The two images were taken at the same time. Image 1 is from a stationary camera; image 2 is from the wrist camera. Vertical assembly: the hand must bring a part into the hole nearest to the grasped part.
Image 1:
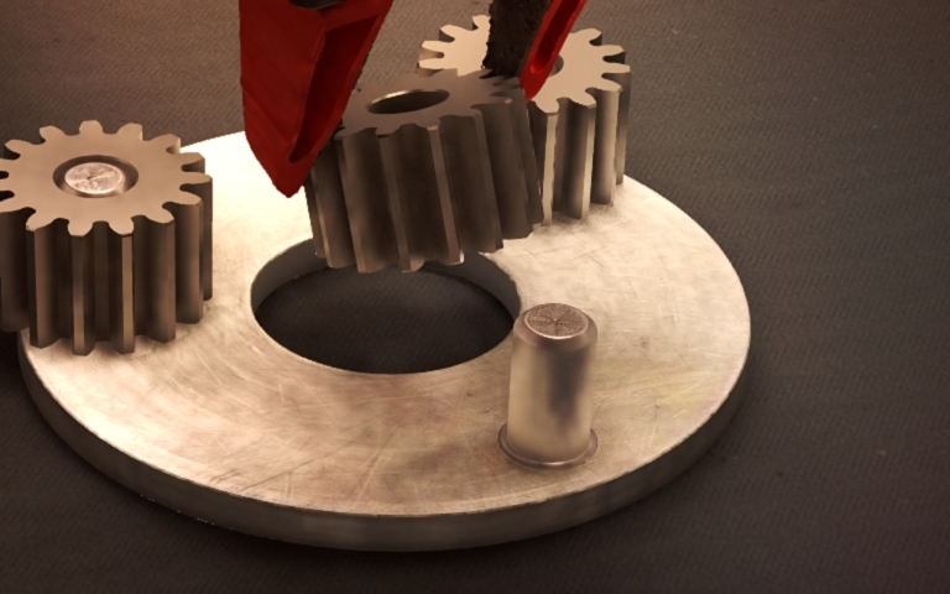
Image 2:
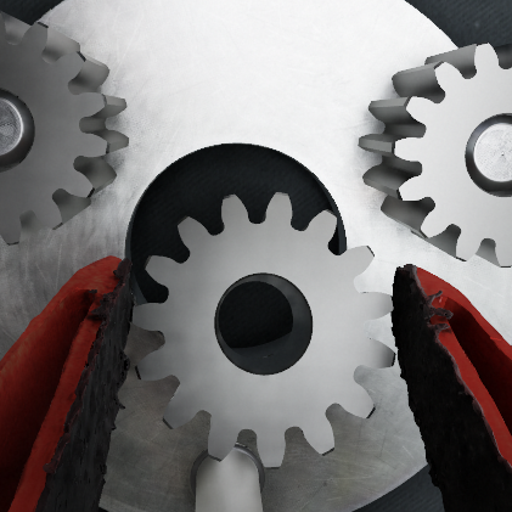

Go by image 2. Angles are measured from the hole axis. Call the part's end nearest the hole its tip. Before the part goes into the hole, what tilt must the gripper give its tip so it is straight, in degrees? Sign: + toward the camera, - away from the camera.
+18.1°

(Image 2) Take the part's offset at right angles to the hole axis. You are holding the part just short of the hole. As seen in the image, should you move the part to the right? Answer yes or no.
No

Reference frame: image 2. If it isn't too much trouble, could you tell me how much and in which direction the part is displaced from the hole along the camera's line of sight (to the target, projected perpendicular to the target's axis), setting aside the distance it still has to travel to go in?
9.5 mm away from the camera
